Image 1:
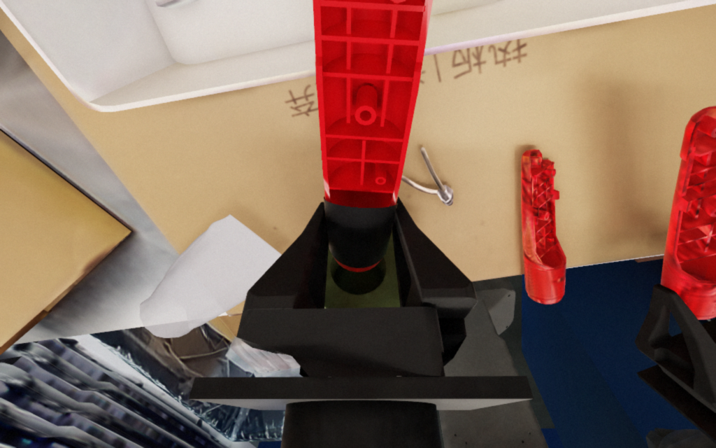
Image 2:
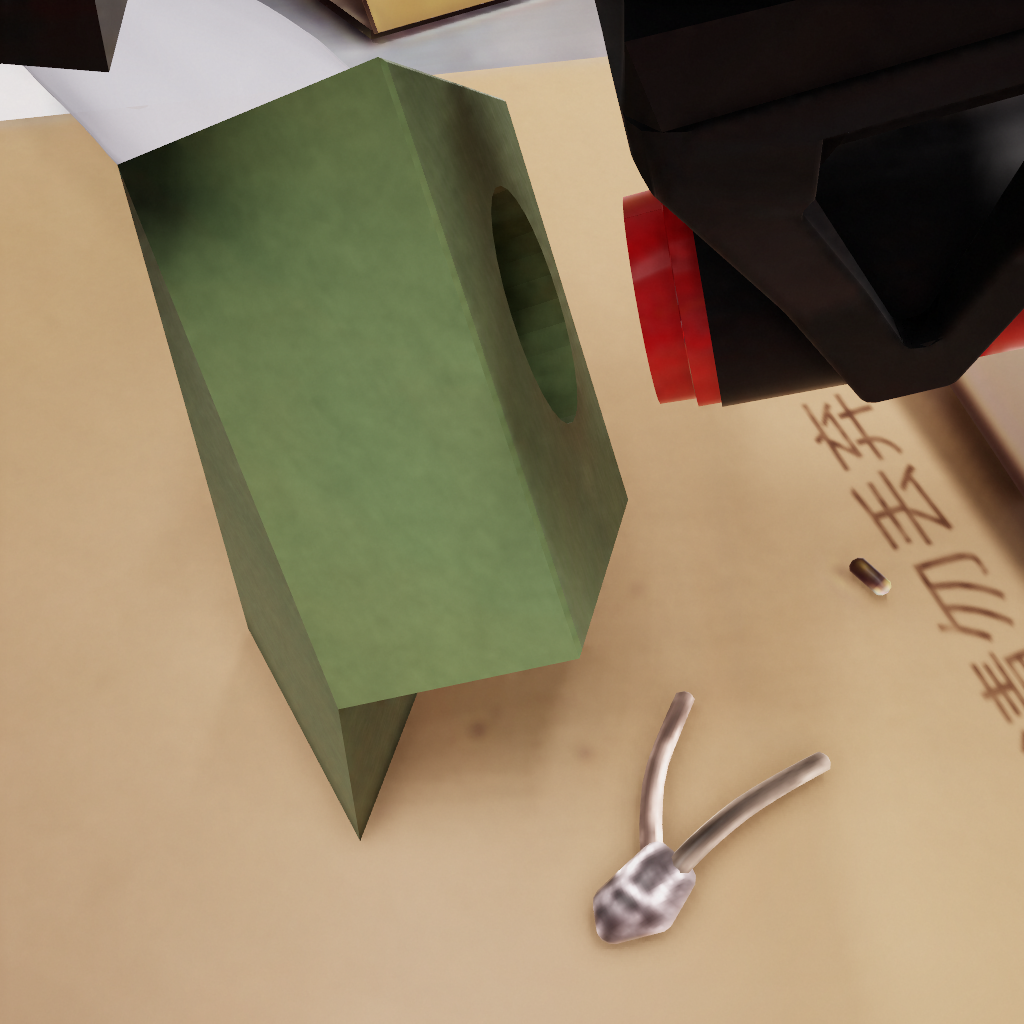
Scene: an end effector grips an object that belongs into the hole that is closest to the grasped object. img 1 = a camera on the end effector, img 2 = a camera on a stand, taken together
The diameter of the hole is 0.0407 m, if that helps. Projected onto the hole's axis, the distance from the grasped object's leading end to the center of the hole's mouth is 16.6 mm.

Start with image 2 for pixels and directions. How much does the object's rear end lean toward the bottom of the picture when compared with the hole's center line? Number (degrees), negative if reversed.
+6

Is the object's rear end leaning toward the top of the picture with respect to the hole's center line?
No

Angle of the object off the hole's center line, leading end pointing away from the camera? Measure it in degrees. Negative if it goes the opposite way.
-3

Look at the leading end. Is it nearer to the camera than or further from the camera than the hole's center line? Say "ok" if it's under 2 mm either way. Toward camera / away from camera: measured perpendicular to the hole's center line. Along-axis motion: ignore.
Further

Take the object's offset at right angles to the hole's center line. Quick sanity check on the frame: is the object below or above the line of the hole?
Below

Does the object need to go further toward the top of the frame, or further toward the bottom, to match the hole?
Further toward the top
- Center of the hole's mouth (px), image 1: x=358, y=266
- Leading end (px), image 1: x=357, y=249
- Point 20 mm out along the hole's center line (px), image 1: x=358, y=255
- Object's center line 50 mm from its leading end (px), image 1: x=360, y=201
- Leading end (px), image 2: x=643, y=301
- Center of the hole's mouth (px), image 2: x=537, y=306
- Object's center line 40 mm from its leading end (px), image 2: x=891, y=250
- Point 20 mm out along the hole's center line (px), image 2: x=653, y=269
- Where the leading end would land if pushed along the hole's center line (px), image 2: x=550, y=330
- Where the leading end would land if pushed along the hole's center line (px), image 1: x=357, y=258
